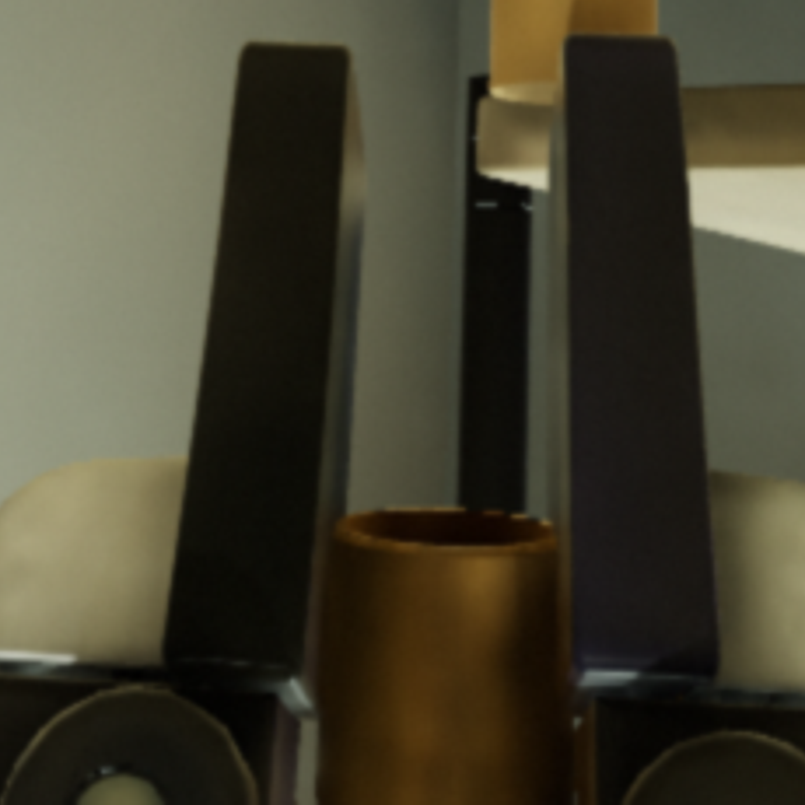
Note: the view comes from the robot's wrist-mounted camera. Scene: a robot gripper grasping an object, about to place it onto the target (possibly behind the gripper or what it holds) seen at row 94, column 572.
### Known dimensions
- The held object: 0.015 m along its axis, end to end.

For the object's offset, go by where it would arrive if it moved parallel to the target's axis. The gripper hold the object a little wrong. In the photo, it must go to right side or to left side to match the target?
Right side
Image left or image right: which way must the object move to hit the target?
Image right
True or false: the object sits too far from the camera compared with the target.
False
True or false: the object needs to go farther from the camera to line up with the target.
True
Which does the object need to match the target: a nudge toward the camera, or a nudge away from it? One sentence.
It needs a nudge away from the camera.
